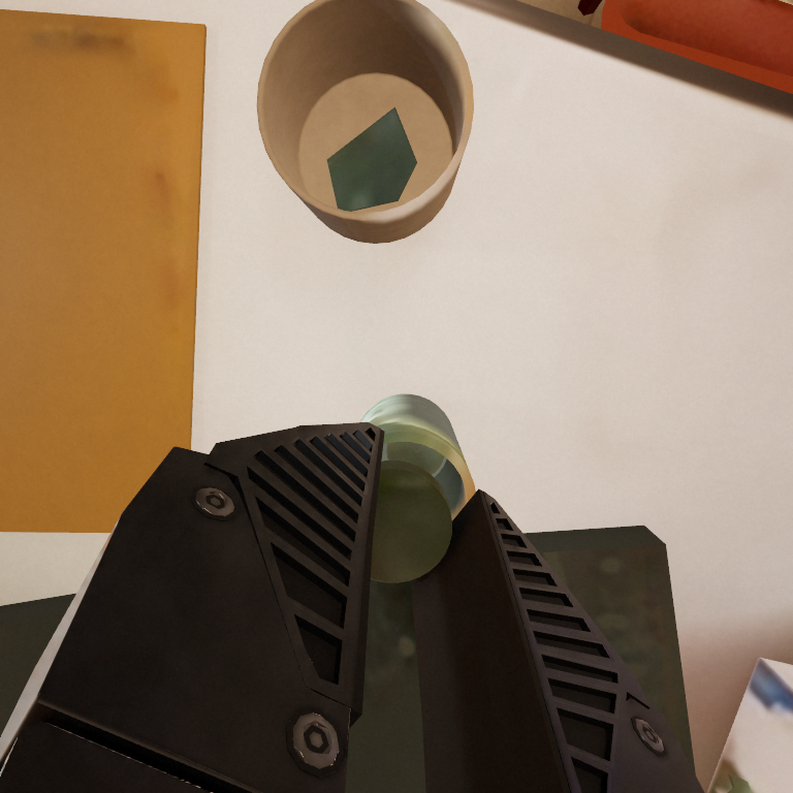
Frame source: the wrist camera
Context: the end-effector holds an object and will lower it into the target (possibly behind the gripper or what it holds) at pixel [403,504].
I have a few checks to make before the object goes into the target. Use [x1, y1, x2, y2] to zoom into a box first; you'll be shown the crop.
[290, 330, 520, 560]
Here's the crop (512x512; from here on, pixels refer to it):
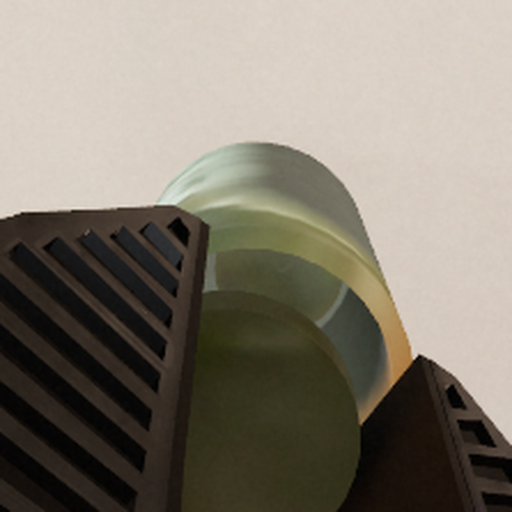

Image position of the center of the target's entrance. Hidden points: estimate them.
(251, 387)

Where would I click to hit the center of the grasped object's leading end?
(227, 412)

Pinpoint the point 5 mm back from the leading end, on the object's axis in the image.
(225, 433)

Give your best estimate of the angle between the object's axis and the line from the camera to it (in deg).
24 degrees

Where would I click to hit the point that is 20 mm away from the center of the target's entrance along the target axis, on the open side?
(248, 461)

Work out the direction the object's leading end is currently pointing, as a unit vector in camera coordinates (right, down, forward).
[0.03, -0.18, 0.98]

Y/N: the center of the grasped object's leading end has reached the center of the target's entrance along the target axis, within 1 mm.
no

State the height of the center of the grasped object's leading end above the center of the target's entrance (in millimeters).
16.0 mm

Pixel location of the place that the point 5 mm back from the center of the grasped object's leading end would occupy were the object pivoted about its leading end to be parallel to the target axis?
(225, 432)

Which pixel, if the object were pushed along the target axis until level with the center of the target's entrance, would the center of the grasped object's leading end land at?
(232, 359)

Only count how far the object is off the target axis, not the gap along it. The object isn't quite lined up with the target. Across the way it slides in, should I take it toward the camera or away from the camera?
away

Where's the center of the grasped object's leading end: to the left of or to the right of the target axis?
left

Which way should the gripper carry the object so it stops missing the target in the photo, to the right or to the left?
It should carry it to the right.

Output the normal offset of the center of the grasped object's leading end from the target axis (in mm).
4.0 mm
